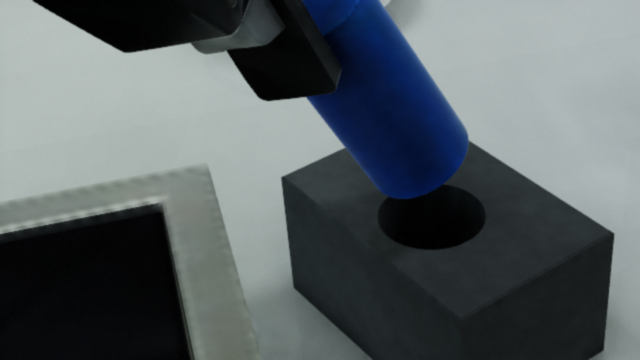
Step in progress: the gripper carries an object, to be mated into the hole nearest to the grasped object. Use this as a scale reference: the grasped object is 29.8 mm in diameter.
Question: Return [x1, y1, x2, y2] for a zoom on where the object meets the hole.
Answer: [220, 0, 570, 350]
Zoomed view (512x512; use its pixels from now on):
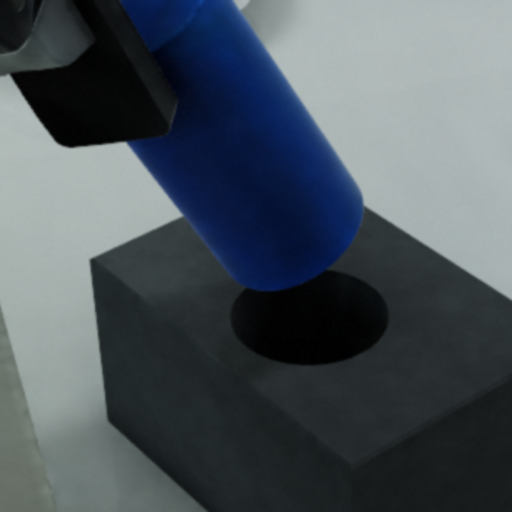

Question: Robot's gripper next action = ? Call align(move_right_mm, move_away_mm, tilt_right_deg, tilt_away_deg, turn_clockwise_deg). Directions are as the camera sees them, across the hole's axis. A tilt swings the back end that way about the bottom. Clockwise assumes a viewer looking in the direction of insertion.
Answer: align(2.6, -4.4, 25, 12, 0)

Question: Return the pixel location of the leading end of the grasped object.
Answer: (293, 229)

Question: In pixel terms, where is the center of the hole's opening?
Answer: (309, 315)

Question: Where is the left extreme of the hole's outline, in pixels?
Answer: (229, 316)

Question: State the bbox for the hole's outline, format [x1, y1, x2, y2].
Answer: [230, 268, 388, 365]

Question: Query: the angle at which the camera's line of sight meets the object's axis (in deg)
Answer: 49°

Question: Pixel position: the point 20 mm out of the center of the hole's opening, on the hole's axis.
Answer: (307, 230)

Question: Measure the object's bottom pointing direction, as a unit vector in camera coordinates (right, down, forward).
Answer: [0.49, 0.60, 0.63]

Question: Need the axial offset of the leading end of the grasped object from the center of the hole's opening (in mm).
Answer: 17.2 mm

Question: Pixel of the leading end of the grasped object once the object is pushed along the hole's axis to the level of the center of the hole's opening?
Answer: (295, 301)

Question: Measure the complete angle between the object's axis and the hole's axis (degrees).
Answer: 27°
